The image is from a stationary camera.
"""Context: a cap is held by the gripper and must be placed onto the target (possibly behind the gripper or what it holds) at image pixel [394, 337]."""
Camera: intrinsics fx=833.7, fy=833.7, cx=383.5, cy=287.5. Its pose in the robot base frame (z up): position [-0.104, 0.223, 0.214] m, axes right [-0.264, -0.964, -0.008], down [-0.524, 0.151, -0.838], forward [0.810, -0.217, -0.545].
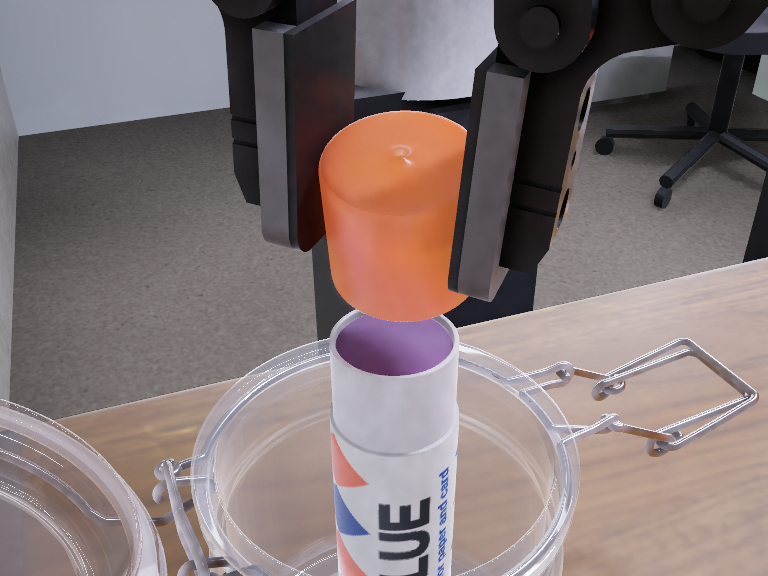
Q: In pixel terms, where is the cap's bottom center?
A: [405, 264]

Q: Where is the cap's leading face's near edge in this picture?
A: [406, 322]

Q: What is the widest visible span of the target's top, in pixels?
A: 130

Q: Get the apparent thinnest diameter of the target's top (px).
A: 77

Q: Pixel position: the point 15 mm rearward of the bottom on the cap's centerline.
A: [403, 203]

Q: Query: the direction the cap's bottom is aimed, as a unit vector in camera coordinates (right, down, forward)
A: [0.05, 0.66, 0.75]

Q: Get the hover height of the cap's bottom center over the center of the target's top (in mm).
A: 16.6

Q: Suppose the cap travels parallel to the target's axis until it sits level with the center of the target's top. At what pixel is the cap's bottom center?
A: [405, 338]

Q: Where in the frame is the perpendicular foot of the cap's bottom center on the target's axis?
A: [394, 263]

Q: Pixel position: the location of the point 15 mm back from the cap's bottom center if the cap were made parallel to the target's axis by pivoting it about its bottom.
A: [406, 189]

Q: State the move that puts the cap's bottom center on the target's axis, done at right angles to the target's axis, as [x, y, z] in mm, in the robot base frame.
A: [0.8, 1.9, 0.0]

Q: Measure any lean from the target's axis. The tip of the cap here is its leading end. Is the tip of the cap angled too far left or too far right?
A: Too far right

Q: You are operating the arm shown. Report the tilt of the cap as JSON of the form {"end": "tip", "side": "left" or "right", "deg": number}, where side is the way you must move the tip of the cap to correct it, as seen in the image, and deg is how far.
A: {"end": "tip", "side": "left", "deg": 2}

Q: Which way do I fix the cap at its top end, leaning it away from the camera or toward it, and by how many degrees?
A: Away from the camera, 15°

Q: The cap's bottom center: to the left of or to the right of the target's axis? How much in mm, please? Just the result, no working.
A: 2.1 mm right

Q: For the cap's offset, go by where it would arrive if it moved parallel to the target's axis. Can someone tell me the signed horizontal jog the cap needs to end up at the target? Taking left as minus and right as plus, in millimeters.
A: -2.1 mm

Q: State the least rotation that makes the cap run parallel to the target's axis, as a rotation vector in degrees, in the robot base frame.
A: [6, 14, 0]

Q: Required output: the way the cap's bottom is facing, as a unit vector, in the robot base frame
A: [0.24, -0.11, -0.96]
